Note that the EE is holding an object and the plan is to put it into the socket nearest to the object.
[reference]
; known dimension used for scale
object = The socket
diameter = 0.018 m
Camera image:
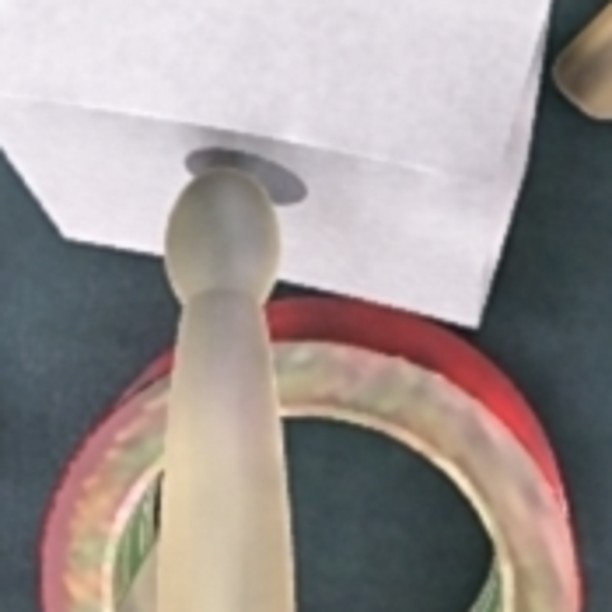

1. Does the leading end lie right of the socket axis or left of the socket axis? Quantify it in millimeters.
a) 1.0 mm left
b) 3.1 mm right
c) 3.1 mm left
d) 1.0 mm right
c

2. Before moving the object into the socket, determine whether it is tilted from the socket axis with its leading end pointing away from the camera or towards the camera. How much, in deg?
away, 12°

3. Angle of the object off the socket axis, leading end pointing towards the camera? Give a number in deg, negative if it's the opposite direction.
-12

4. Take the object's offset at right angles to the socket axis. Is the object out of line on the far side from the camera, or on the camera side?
On the camera side, 12.2 mm.
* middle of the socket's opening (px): x=245, y=177
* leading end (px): x=223, y=173
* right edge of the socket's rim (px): x=306, y=196
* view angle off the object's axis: 56°
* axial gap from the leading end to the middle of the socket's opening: 5.4 mm
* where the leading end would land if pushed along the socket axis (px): x=235, y=139
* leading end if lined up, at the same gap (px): x=234, y=209
